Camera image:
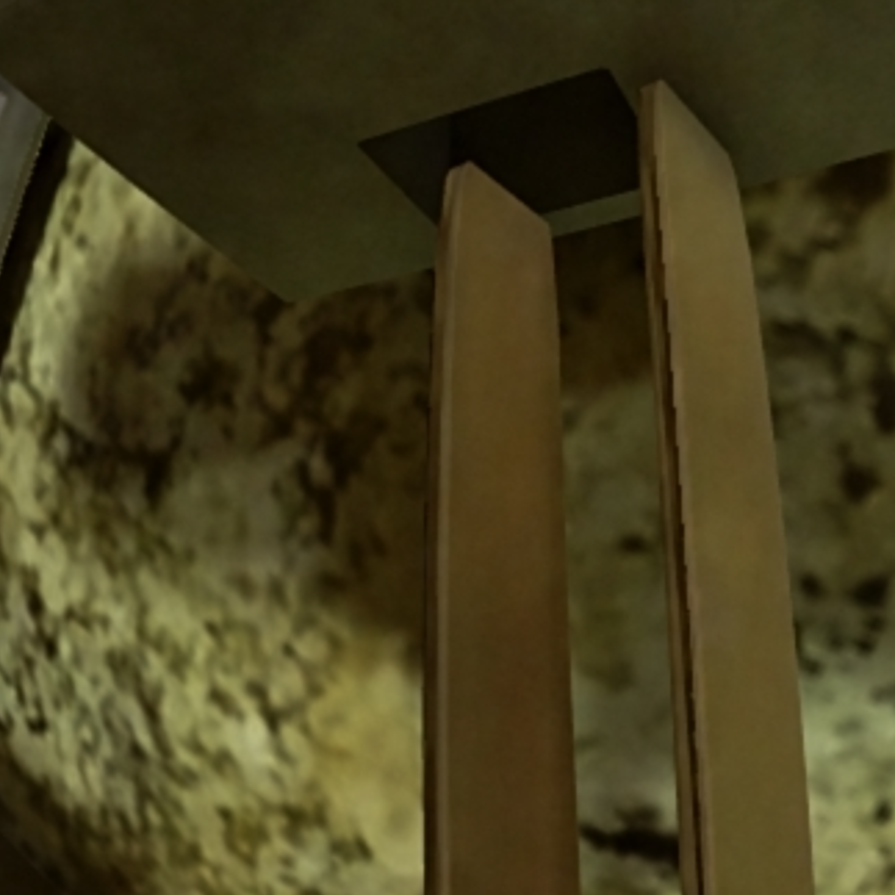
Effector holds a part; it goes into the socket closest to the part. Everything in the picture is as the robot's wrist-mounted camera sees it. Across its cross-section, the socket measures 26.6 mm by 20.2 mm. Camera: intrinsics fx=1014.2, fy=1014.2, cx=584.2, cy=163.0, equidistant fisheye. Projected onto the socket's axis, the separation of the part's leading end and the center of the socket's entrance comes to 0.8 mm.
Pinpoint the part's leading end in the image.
(589, 162)
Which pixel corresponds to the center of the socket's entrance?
(518, 162)
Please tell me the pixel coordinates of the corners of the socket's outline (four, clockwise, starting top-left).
(354, 142), (607, 65), (673, 180), (448, 238)
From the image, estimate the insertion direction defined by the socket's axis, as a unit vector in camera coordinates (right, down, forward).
[-0.06, -0.81, 0.58]
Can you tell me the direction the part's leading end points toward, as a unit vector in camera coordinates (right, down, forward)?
[-0.03, -0.80, 0.59]
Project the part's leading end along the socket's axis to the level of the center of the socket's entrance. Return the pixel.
(589, 156)
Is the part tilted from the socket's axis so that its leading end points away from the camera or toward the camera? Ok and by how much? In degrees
1 degree away
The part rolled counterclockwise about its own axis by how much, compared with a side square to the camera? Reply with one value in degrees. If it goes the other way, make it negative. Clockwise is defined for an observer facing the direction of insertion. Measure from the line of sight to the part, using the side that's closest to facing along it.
31
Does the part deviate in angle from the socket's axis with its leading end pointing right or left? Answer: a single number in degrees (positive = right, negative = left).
1
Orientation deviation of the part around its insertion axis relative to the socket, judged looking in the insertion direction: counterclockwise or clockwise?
counterclockwise
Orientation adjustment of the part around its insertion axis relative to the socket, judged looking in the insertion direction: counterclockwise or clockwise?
clockwise
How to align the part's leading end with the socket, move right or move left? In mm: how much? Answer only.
7.2 mm left
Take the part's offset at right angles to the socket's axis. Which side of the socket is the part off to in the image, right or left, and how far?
Right, 7.2 mm
